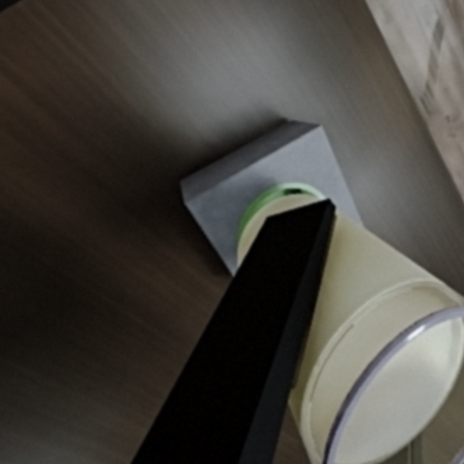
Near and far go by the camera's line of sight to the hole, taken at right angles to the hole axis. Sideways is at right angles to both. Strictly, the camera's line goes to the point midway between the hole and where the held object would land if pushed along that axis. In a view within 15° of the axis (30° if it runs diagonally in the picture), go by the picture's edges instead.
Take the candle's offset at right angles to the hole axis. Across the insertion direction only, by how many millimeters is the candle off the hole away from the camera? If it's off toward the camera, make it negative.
-12.9 mm
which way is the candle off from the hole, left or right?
left
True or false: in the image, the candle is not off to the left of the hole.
False
